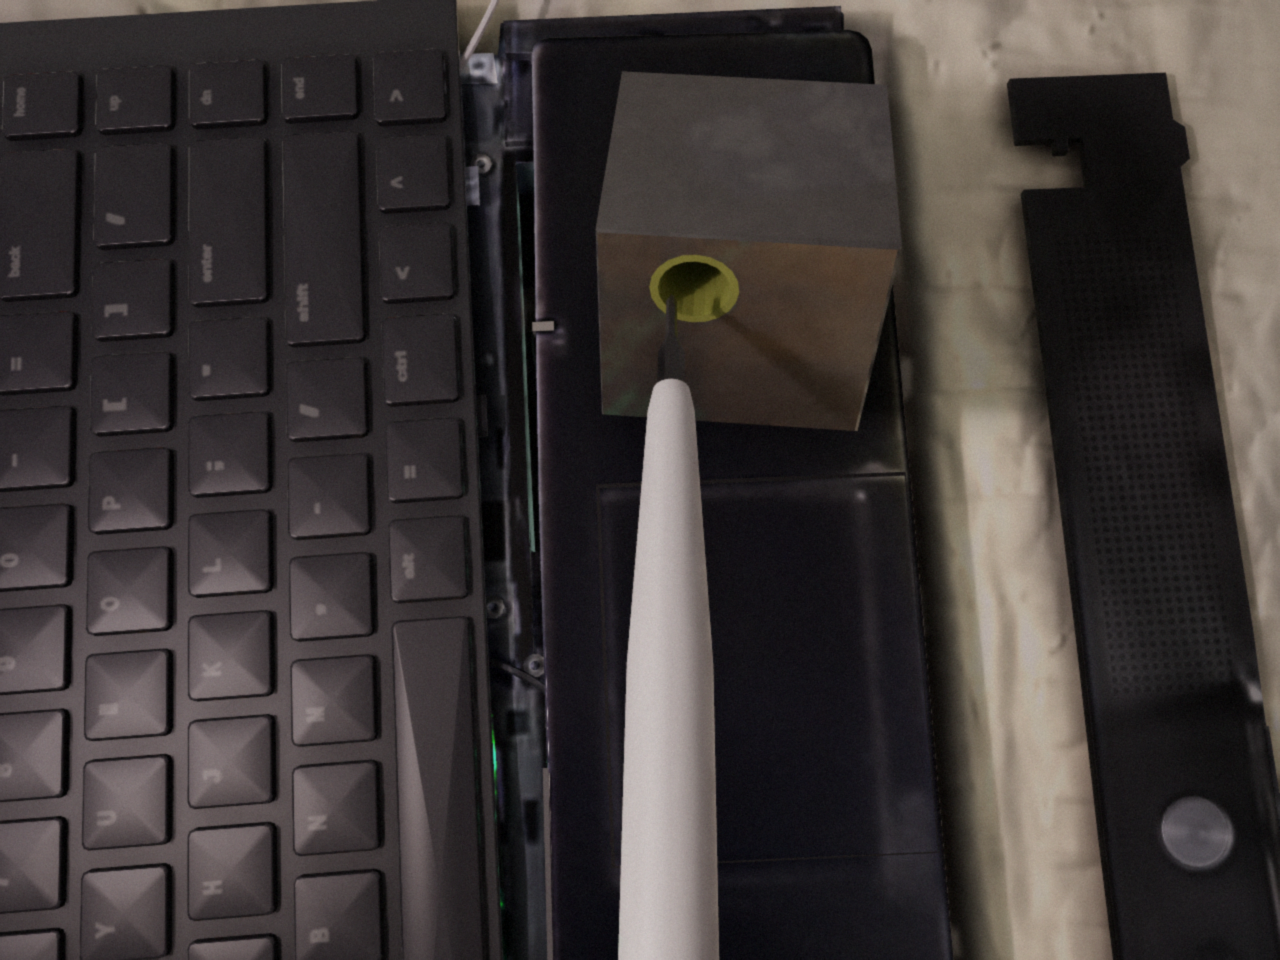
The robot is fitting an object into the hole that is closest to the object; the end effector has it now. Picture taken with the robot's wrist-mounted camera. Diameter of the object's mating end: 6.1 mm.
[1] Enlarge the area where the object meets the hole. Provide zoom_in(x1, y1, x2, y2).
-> zoom_in(560, 250, 820, 510)
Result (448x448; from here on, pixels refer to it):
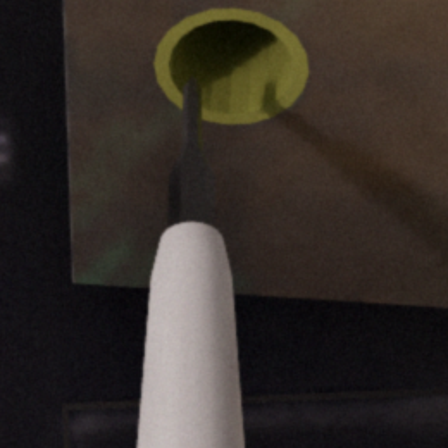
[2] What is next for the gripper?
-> Swing the object's tail end 4° left and 3° to the near side, pivoting on its leading end. Shift the object 3.4 mm right. Then slide it straight in.
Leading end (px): [192, 75]
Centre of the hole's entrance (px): [231, 68]
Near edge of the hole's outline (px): [235, 19]
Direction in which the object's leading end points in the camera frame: [0.02, -0.81, 0.58]
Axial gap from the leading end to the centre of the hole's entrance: 2.8 mm
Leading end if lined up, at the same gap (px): [229, 89]
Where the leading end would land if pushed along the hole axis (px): [194, 53]
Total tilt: 5°
